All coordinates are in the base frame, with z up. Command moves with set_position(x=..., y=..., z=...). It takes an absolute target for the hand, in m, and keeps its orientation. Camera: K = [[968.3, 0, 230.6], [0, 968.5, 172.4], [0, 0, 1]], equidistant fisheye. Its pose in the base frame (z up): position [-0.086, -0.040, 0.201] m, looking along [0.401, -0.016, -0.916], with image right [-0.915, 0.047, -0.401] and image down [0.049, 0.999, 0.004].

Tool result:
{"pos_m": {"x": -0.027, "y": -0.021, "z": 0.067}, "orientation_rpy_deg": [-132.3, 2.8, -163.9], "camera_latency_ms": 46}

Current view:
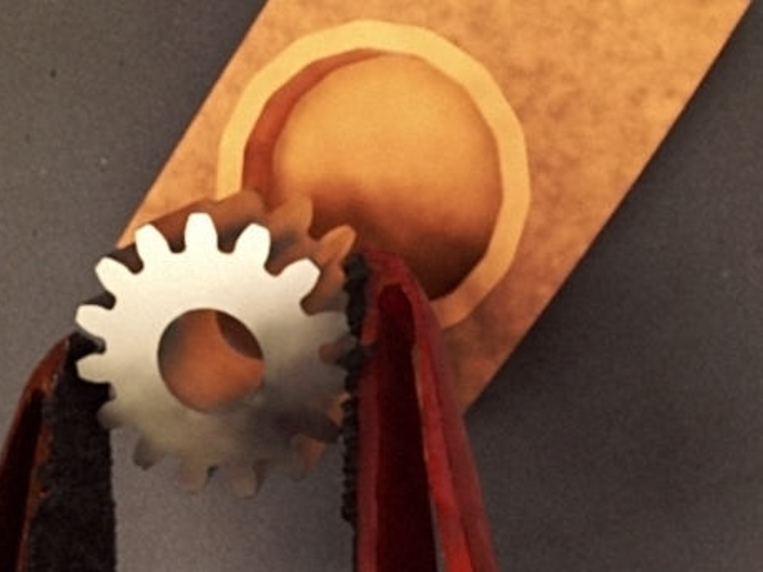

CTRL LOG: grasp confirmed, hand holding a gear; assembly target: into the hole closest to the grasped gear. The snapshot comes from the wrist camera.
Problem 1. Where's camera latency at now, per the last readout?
46 ms
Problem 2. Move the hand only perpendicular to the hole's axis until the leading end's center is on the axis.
set_position(x=-0.041, y=-0.041, z=0.067)
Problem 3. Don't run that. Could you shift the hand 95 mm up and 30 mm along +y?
set_position(x=-0.027, y=0.009, z=0.162)
